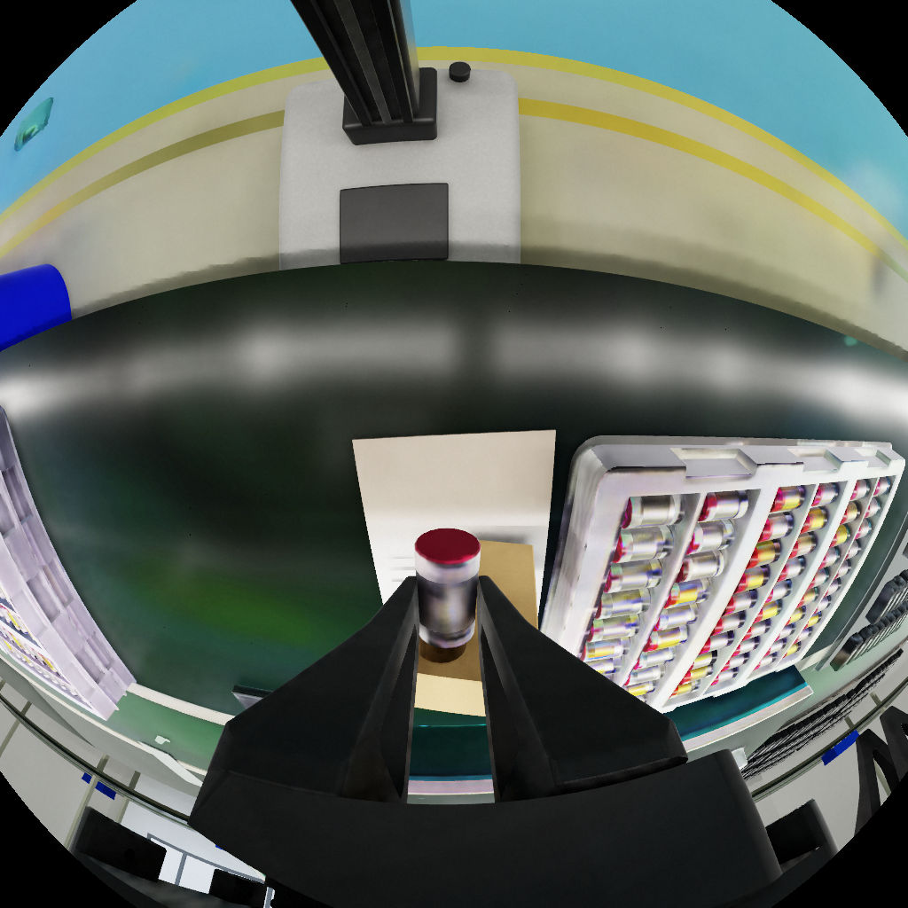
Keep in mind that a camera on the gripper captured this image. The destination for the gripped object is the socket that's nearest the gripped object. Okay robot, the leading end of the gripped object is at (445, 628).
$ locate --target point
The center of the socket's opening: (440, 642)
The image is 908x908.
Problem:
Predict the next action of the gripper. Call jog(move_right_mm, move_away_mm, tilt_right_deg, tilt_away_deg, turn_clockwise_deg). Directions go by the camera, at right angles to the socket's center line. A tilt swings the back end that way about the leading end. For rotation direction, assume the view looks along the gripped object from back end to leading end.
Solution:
jog(-1.7, 7.5, 1, -5, 0)
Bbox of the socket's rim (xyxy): [414, 623, 466, 663]
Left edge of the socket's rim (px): (414, 641)
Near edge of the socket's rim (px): (439, 663)
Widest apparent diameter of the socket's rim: 52 px
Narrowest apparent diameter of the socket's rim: 39 px
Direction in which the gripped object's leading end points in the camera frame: [-0.03, 0.95, 0.31]
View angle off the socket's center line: 38°
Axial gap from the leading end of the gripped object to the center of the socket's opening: 17.2 mm
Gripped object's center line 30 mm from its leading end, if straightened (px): (449, 560)
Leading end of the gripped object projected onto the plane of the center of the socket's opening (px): (444, 658)
